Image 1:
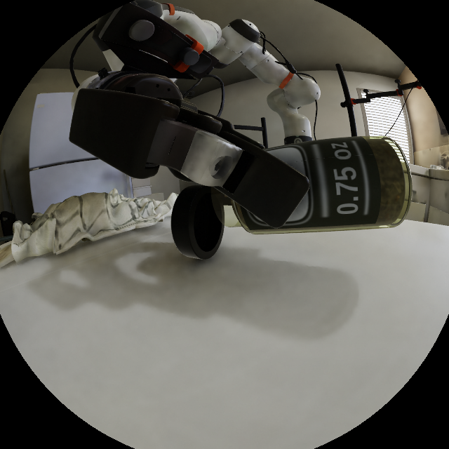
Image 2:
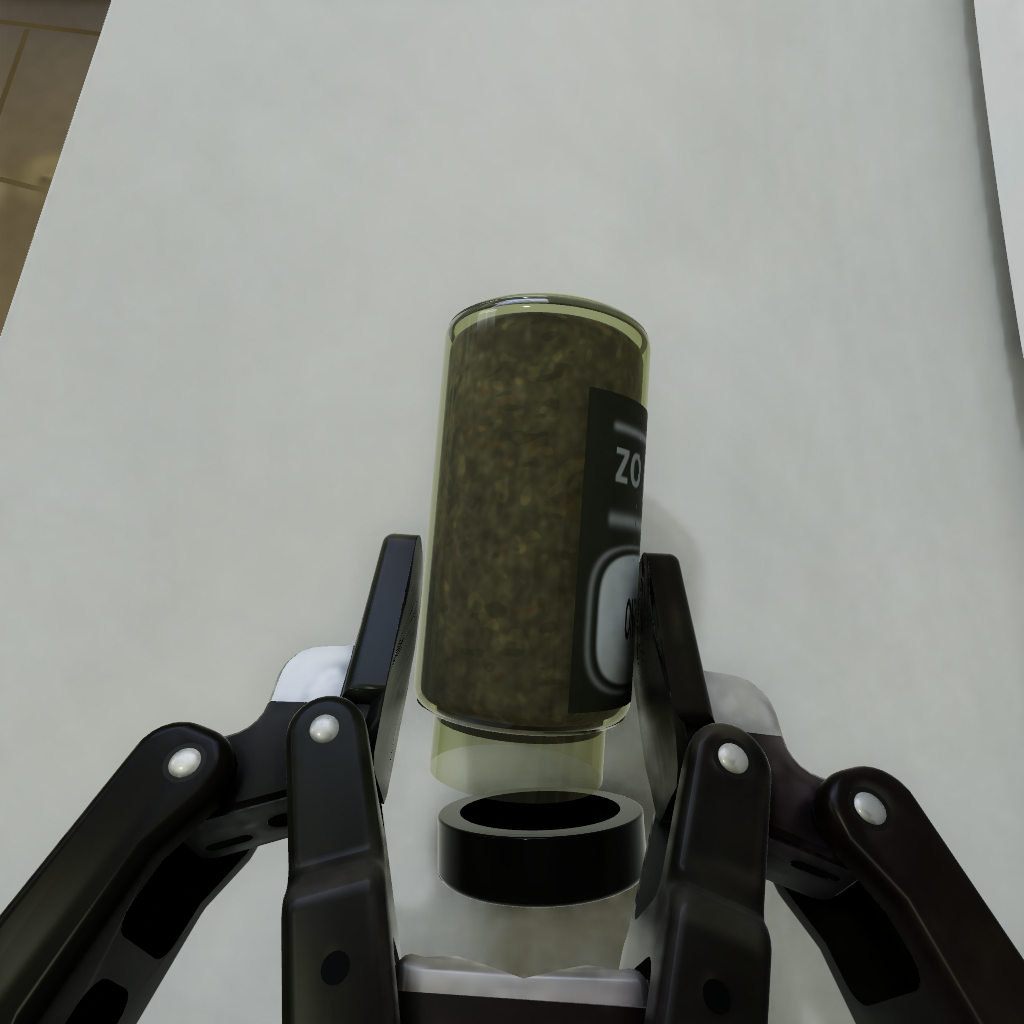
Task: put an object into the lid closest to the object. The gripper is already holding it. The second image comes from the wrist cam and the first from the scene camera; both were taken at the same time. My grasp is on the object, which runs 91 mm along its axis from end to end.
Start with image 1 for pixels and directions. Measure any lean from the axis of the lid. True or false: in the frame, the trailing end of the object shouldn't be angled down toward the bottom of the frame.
False
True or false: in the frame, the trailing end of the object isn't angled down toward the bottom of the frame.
True
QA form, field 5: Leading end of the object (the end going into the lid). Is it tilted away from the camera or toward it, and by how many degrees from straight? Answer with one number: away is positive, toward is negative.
8°
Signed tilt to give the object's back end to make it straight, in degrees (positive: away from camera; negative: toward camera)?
+8°
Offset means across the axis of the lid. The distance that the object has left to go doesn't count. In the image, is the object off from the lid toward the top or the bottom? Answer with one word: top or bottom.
top
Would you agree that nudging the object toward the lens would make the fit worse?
No
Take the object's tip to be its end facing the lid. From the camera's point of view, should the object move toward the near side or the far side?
Toward the near side.
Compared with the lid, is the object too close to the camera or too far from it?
Too far
